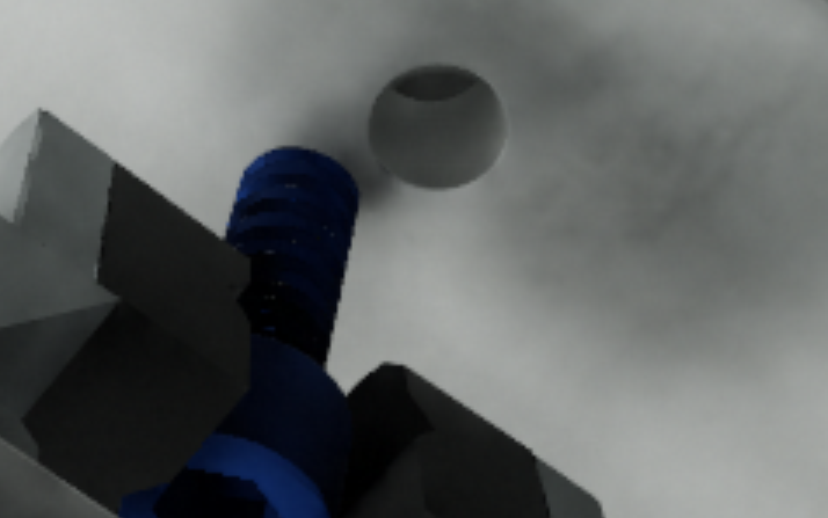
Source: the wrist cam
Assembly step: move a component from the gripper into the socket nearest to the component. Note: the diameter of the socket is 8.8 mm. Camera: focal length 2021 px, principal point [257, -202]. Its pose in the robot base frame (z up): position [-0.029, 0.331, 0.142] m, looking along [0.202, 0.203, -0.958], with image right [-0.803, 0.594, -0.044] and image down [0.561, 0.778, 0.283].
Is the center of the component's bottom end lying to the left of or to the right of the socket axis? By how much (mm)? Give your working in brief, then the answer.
Leading end at [300, 190], socket at [438, 128]
Gap along the axis ≈ 2.1 mm
Pushed straight in, it lands at [301, 175]
Its miss has a component of 138.0 px to the left
Scale that way ≈ 15.21 px/mm
Offset = 138.0 / 15.21 = 9.1 mm
=> 9.1 mm left

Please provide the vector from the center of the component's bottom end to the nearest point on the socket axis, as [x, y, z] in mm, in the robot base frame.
[-9.3, 2.5, 0.0]

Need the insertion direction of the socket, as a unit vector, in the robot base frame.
[0.00, 0.00, -1.00]

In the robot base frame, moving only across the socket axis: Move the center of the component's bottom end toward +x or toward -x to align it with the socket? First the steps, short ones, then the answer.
Move to the right ≈ 9.1 mm, along [-0.82, 0.57, 0.00]
Move further from the camera ≈ -3.3 mm, along [0.57, 0.82, 0.00]
x: 9.1 × -0.82 + -3.3 × 0.57 = -9.3 mm
=> -x

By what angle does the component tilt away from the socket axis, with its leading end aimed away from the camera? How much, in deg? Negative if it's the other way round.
-11

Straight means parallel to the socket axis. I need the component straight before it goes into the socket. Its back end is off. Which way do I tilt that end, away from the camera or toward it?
Toward the camera.

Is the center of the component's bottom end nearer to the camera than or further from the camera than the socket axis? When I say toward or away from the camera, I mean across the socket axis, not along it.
further

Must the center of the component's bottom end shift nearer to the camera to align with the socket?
yes

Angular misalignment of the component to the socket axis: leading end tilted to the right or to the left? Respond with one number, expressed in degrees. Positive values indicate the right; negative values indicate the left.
+8
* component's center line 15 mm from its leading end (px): [260, 350]
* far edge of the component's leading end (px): [304, 238]
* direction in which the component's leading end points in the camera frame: [0.17, -0.46, 0.87]
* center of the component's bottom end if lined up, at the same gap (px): [439, 143]
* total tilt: 14°
